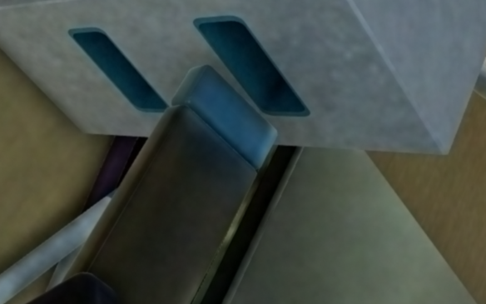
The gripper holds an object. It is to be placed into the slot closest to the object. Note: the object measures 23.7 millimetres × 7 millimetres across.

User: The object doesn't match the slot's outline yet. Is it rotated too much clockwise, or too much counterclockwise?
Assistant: It's rotated too much counterclockwise.
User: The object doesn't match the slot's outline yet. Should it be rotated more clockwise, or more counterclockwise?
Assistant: It should be rotated more clockwise.
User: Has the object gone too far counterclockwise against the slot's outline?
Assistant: Yes
